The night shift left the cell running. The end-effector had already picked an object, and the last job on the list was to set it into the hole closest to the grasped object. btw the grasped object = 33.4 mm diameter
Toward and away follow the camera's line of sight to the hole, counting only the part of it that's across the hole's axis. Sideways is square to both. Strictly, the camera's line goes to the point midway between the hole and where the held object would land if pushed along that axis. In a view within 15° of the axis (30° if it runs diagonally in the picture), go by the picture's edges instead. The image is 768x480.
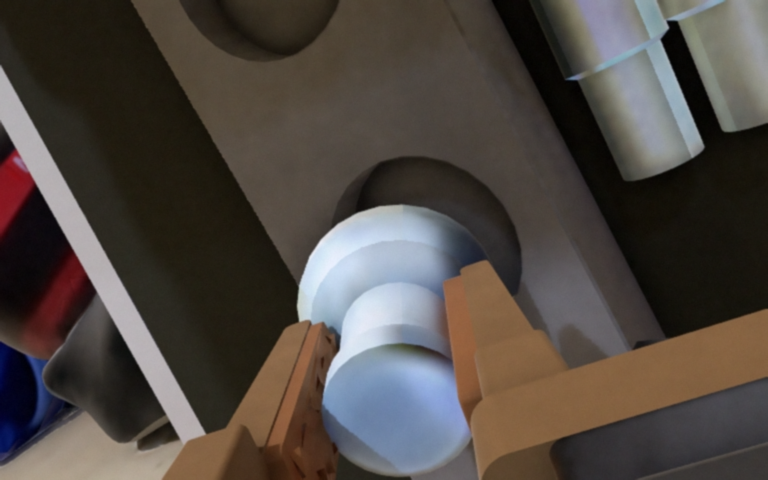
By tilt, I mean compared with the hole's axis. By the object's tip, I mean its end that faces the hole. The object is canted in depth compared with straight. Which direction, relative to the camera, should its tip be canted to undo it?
Toward the camera
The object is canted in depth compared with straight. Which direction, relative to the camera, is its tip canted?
Away from the camera
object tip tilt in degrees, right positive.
-16
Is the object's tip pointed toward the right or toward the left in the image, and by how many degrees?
Toward the left, 16°
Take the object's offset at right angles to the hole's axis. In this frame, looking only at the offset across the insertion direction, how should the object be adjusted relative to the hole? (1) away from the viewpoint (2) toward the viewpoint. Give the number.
2
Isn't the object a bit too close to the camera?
No
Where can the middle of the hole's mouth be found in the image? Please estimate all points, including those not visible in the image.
(420,255)
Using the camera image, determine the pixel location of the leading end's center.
(399,299)
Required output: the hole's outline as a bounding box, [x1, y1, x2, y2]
[330, 156, 521, 345]
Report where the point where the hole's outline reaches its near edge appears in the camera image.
(485,184)
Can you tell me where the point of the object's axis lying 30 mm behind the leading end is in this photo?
(399,398)
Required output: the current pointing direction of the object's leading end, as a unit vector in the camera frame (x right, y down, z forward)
[0.02, -0.34, 0.94]
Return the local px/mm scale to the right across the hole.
5.6
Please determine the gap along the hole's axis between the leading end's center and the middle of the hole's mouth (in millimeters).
8 mm
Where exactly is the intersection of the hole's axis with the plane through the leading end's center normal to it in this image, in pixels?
(403,273)
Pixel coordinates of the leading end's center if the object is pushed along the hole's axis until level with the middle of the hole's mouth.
(416,280)
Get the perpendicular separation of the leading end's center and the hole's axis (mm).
5 mm
